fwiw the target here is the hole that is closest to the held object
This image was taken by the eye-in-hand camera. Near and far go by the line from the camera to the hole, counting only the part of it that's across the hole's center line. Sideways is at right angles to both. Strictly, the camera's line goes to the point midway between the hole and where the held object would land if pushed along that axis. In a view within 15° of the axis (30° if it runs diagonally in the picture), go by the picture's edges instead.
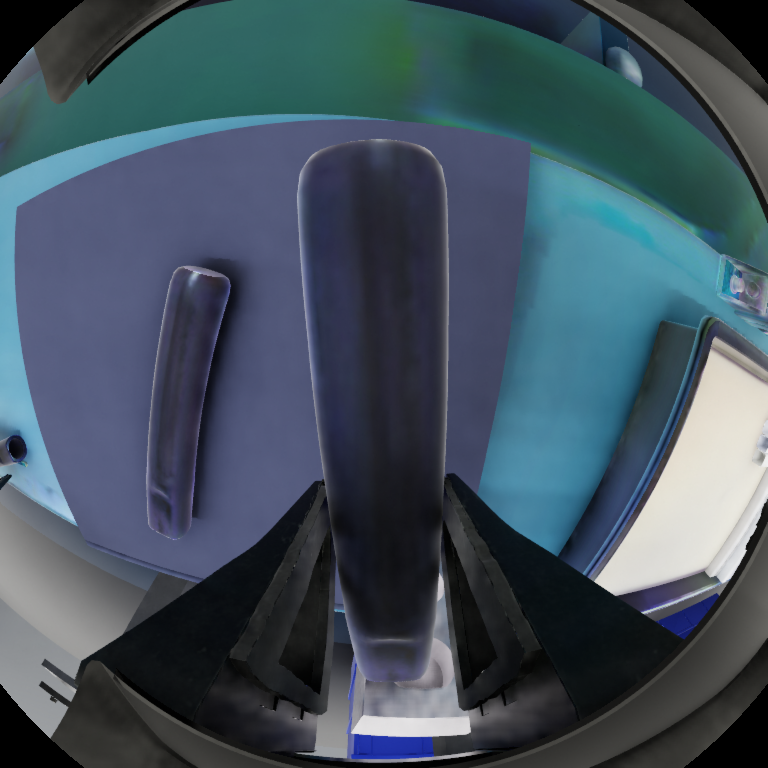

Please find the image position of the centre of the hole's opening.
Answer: (421, 663)
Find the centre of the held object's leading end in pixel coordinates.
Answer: (393, 656)
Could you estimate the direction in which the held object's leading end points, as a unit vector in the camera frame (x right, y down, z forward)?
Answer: [0.04, 0.95, 0.30]
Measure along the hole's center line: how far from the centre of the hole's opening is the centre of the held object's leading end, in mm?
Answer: 7.9 mm
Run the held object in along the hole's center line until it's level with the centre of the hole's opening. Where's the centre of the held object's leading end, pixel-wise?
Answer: (389, 663)
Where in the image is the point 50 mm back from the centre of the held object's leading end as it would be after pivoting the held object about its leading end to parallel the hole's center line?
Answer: (422, 599)
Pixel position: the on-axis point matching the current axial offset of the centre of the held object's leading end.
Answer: (425, 656)
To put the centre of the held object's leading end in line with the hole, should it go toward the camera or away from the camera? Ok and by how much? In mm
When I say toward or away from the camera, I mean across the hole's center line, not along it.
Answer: away, 8.0 mm
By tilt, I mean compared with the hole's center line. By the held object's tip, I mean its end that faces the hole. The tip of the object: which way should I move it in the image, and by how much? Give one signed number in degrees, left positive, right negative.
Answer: 12°
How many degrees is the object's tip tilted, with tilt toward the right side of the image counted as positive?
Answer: 12°
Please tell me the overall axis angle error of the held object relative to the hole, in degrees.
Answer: 13 deg
